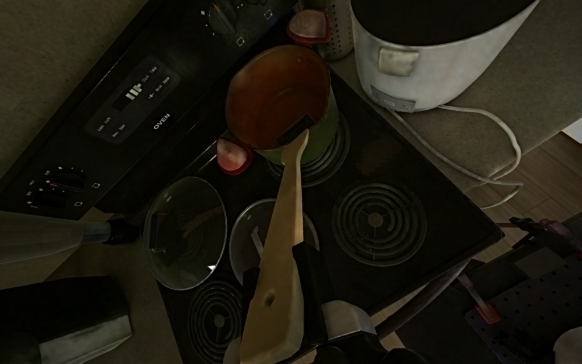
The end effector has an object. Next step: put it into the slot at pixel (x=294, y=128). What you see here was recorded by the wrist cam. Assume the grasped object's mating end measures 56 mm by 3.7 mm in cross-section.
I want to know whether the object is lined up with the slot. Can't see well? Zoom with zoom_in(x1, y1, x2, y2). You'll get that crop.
zoom_in(250, 100, 360, 210)
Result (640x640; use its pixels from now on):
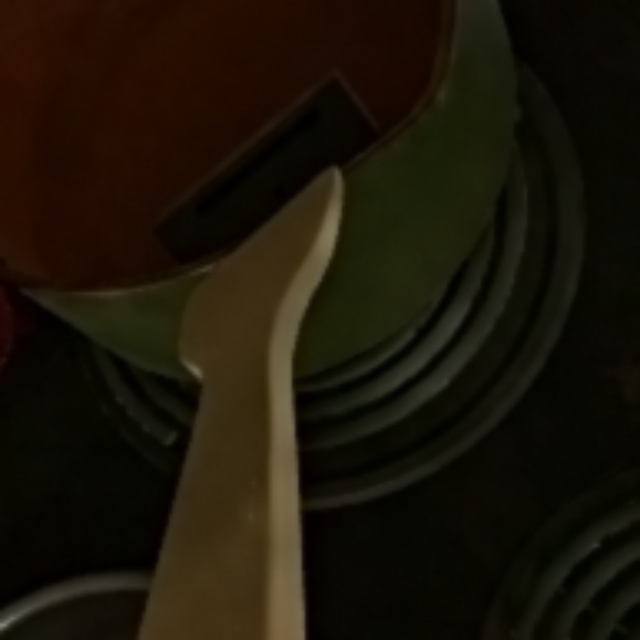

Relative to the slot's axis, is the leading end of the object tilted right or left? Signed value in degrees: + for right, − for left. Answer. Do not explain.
-1

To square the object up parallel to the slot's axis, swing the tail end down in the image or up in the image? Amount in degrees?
up, 1 degree

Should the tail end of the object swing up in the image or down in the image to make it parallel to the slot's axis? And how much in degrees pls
up, 1 degree

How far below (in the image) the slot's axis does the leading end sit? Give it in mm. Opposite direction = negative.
3.7

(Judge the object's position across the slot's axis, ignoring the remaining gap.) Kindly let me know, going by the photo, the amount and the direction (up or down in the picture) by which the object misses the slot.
Down, 3.7 mm
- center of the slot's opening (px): (256, 163)
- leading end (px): (264, 228)
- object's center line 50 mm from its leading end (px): (258, 276)
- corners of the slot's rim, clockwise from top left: (193, 207), (315, 106), (322, 116), (200, 217)
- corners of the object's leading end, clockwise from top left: (203, 278), (324, 169), (329, 175), (208, 283)
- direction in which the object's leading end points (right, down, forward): [0.05, -0.44, 0.90]

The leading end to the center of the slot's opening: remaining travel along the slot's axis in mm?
Unclear when looking along the axis: roughly 79 to 123 mm. A side view would help.
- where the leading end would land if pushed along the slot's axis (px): (277, 173)
